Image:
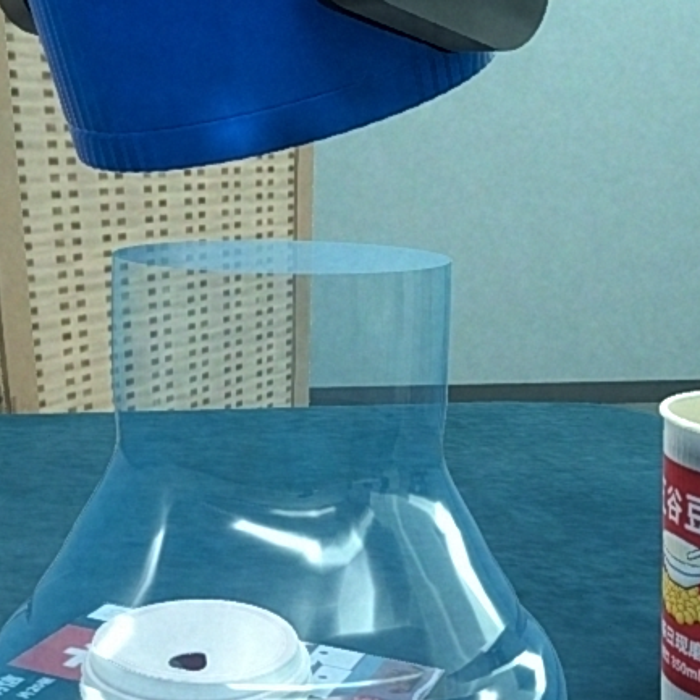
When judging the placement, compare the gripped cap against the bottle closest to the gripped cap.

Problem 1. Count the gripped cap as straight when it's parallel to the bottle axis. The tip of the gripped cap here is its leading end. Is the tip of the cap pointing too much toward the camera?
No
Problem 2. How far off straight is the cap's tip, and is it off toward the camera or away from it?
12°, away from the camera
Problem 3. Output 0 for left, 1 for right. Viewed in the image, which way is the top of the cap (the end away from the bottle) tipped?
0
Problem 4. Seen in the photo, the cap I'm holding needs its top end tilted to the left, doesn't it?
No
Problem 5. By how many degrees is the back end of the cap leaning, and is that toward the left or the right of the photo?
14°, toward the left.
